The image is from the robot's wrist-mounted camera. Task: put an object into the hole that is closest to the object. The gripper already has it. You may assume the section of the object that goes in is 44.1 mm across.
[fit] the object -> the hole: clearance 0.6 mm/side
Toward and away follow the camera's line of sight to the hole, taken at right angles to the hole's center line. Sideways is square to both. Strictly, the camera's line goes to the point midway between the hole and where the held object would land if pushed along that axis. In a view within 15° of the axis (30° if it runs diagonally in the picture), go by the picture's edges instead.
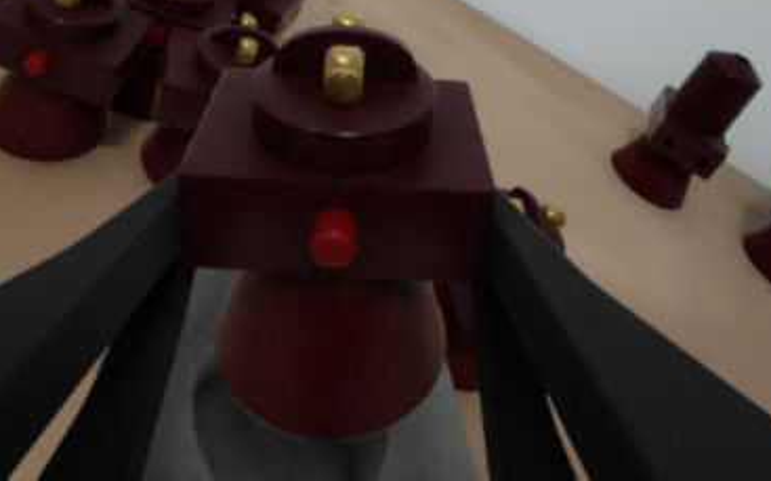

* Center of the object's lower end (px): [331, 328]
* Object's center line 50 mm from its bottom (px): [343, 103]
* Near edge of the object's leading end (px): [271, 430]
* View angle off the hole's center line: 34 degrees
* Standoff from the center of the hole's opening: 34 mm
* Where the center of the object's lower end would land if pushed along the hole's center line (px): [275, 423]
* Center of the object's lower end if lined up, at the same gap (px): [350, 311]
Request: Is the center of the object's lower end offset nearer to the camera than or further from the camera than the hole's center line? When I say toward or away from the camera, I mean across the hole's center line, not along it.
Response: Nearer
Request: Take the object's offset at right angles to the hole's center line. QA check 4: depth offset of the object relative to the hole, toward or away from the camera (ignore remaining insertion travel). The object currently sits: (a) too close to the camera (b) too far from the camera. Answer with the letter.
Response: a
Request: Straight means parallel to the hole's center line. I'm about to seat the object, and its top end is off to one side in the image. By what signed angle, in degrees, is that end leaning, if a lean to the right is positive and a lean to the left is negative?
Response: -20°
